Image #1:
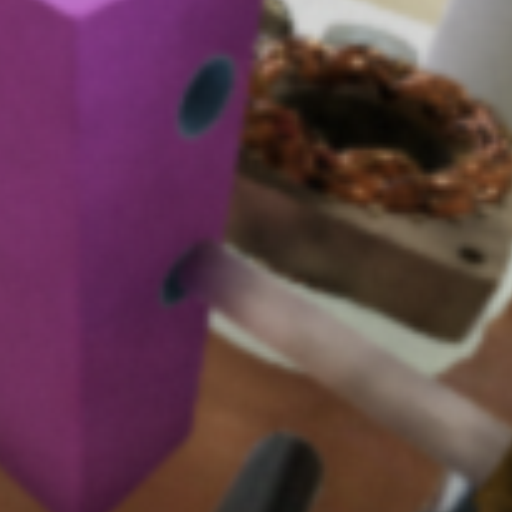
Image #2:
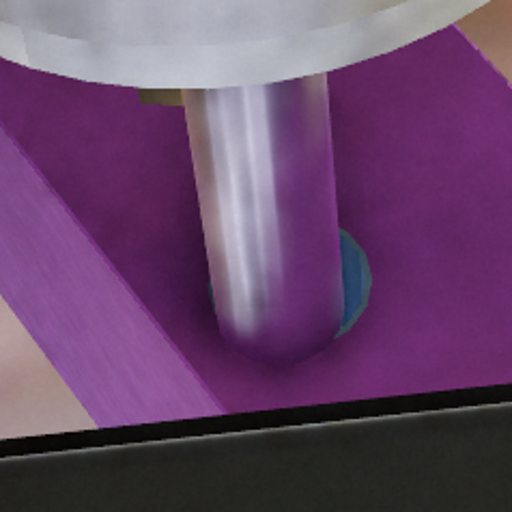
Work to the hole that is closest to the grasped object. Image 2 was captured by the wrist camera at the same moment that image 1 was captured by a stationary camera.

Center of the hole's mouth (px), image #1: [184, 275]
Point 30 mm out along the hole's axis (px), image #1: [328, 373]
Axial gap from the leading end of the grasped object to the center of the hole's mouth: 0.4 mm
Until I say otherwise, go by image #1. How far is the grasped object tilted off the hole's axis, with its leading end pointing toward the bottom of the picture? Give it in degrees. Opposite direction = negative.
0
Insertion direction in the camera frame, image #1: [-0.75, -0.52, 0.41]
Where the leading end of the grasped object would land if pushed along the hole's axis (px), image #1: [193, 261]
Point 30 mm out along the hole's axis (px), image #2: [265, 46]
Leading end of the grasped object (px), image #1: [195, 262]
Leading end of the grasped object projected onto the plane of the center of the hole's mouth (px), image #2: [280, 313]
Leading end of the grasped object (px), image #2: [280, 310]
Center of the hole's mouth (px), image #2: [289, 282]
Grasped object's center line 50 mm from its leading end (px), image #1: [455, 433]
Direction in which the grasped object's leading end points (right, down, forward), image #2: [0.12, 0.53, 0.84]
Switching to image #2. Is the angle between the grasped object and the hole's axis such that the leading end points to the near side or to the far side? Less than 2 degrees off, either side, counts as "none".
none
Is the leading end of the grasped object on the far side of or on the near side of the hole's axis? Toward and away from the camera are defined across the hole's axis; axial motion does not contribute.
Near side
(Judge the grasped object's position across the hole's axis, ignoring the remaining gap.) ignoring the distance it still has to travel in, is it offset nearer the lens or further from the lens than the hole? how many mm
nearer the lens, 2.8 mm
